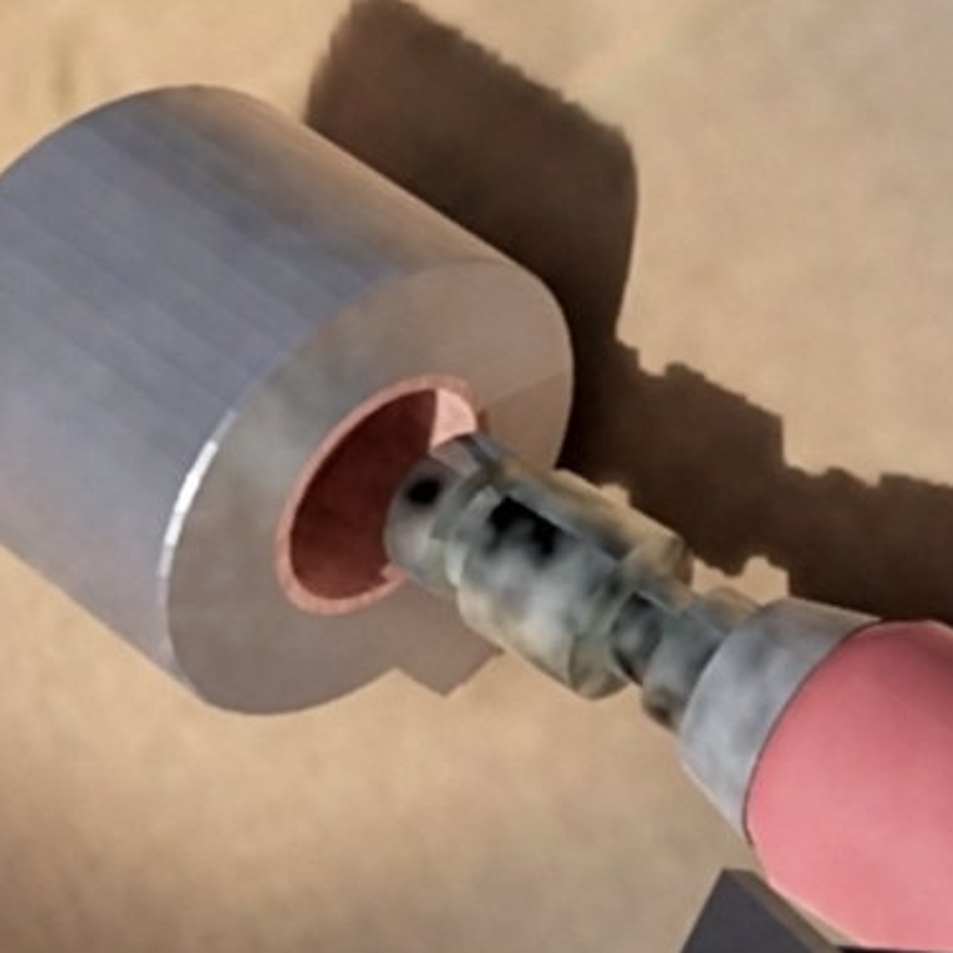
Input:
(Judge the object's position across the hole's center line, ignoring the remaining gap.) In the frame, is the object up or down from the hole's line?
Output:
It's up from the line in the frame.
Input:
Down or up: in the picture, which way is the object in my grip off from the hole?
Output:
up
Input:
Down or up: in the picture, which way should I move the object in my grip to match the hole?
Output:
down
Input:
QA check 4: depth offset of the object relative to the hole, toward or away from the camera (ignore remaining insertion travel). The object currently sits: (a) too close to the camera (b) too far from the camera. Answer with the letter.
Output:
b
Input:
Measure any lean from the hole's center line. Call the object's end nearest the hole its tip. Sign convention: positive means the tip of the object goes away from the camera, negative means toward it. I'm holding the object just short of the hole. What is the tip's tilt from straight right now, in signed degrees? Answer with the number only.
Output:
2
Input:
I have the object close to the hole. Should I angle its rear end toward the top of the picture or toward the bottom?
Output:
Bottom
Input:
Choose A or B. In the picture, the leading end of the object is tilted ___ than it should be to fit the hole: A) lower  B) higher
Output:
A
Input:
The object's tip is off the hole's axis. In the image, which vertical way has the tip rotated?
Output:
Down
